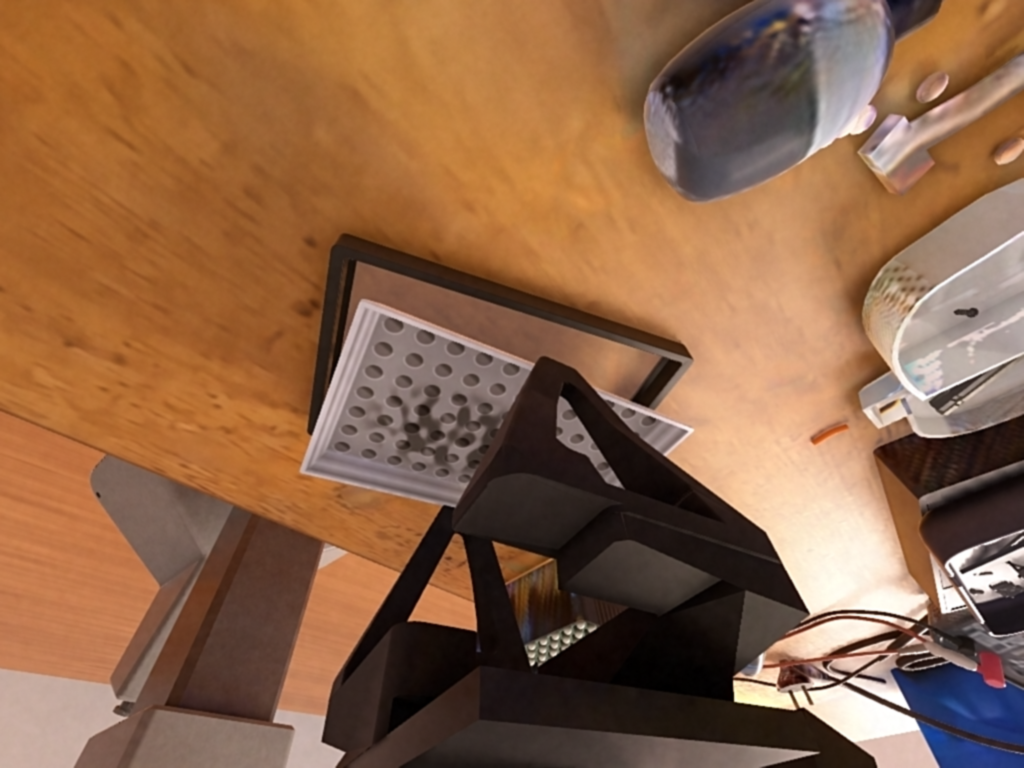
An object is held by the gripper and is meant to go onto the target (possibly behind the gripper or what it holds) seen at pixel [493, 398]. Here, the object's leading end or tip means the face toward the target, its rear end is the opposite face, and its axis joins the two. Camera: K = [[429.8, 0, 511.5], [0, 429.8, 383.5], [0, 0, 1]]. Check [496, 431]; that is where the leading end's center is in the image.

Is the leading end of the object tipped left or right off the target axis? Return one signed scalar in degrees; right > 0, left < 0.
-1

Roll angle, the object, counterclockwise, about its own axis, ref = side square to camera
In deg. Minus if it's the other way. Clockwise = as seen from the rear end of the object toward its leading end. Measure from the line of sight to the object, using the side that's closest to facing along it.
-30

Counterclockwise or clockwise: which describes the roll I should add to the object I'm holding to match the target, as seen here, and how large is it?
Counterclockwise, 7°.

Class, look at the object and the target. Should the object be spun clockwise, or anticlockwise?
anticlockwise

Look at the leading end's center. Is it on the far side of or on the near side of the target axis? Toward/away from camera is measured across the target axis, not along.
far side

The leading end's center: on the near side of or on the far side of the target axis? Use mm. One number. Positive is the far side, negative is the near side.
+6.5
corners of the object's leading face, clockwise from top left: [376, 299], [670, 414], [570, 511], [320, 447]
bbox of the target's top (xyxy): [305, 241, 698, 491]
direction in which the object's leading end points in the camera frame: [-0.08, -0.65, 0.76]
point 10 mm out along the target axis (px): [494, 416]
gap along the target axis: 12.0 mm
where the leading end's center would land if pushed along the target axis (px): [495, 410]
